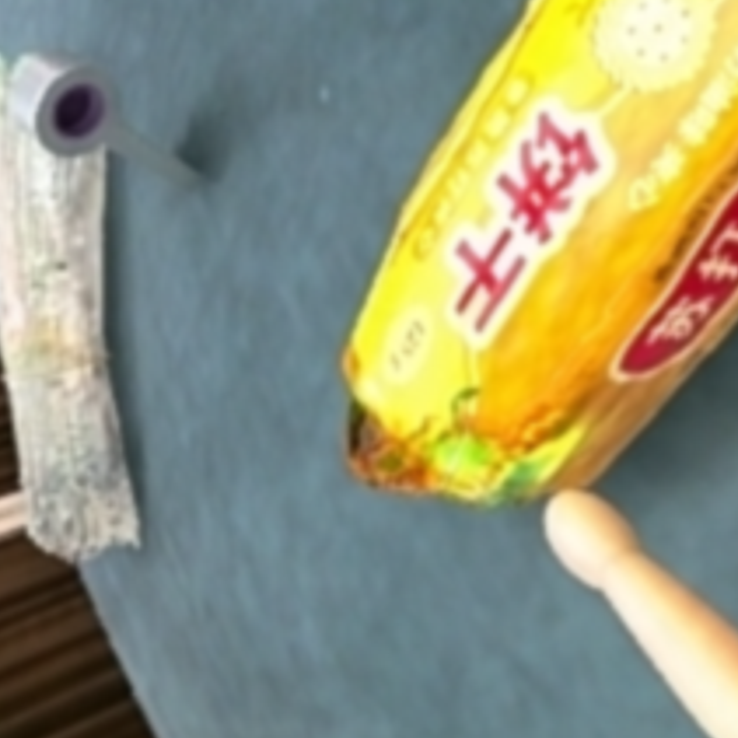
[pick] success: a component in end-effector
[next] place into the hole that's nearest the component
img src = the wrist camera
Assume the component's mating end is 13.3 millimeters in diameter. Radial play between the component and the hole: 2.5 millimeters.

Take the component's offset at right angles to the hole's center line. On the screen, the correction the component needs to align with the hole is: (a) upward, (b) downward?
(a) upward
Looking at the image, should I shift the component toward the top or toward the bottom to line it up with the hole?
Shift it toward the top of the image.
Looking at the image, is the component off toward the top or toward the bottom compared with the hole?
It's off toward the bottom of the image.
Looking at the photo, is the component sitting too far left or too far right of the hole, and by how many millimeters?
Too far left, 2.8 mm
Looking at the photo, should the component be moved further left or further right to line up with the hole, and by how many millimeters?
Further right, 2.8 mm
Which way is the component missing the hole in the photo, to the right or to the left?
It's missing it to the left.
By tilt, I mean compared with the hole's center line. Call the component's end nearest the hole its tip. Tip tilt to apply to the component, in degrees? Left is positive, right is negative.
+10.5°
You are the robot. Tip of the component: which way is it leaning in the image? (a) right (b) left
a
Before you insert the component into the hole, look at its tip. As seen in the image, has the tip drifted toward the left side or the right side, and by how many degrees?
The right side, 10.5 degrees
